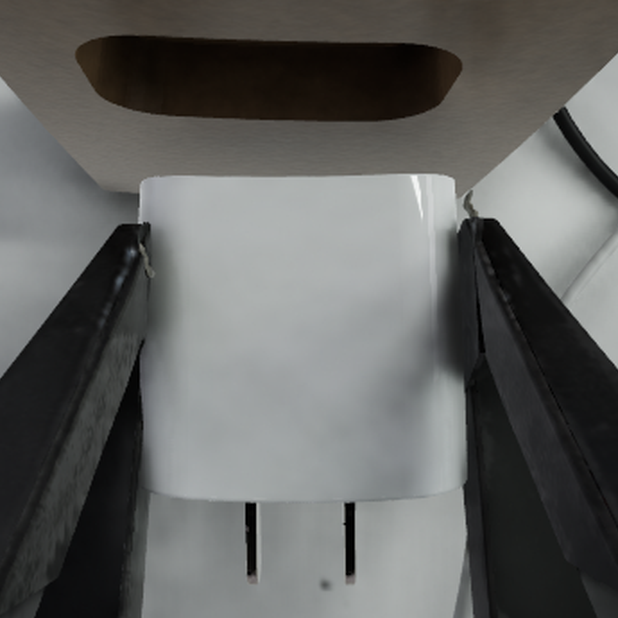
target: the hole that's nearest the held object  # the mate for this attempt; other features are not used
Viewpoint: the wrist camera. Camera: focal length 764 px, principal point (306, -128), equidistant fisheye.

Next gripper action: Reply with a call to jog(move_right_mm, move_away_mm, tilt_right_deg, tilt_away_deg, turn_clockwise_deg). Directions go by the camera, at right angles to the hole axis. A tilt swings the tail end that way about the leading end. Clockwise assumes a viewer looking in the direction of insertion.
jog(-4.0, -23.9, -1, -3, 4)

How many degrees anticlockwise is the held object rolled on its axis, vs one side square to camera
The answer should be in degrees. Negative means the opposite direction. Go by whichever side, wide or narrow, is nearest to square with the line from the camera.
+2

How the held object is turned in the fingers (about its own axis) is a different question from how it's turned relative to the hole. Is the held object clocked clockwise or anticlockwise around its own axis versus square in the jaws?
Anticlockwise

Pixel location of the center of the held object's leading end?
(298, 191)

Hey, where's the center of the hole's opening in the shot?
(268, 86)

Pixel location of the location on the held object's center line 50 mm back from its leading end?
(301, 532)

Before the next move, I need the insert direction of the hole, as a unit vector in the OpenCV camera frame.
[0.01, -0.81, 0.58]

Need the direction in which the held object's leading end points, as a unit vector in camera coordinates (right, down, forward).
[-0.01, -0.85, 0.53]

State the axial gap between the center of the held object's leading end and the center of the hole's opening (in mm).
7.6 mm

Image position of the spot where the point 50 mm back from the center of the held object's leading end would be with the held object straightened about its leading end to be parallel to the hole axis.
(295, 537)

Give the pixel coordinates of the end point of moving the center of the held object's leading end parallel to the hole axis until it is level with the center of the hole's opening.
(298, 140)
